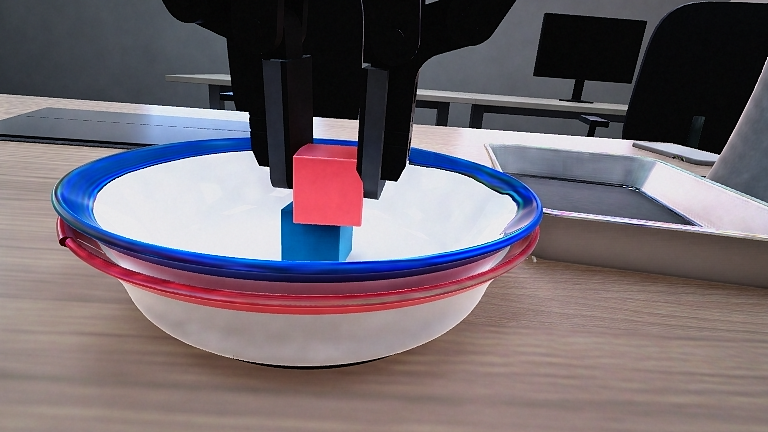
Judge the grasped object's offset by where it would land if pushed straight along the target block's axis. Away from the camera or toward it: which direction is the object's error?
Toward the camera.

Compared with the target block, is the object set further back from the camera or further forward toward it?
Further forward

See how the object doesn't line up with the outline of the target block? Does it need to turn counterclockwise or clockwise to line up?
clockwise

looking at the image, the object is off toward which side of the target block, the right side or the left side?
the right side

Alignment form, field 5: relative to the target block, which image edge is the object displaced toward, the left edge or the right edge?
Right edge

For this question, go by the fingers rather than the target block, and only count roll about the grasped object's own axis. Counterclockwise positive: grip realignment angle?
-9°

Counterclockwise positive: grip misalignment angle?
+9°

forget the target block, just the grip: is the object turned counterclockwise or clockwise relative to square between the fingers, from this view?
counterclockwise
